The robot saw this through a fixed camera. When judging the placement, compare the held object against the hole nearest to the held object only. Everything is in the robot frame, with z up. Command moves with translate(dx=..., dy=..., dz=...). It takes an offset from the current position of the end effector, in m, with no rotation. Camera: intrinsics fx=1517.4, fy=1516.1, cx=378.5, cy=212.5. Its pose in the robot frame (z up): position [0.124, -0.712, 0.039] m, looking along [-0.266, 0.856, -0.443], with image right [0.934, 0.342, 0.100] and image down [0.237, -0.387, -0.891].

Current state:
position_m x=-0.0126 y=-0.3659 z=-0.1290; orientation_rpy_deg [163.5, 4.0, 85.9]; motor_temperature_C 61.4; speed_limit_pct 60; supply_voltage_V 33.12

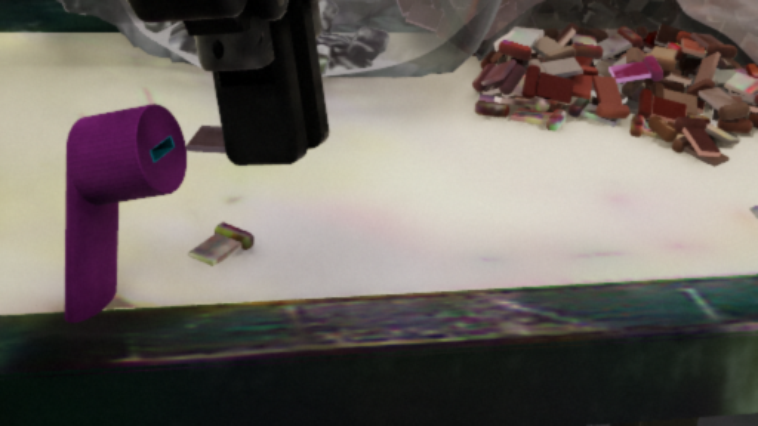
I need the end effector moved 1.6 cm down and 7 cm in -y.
translate(dx=0.0000, dy=-0.0700, dz=-0.0160)
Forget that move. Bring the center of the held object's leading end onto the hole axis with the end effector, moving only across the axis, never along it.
translate(dx=0.0001, dy=-0.0049, dz=-0.0002)
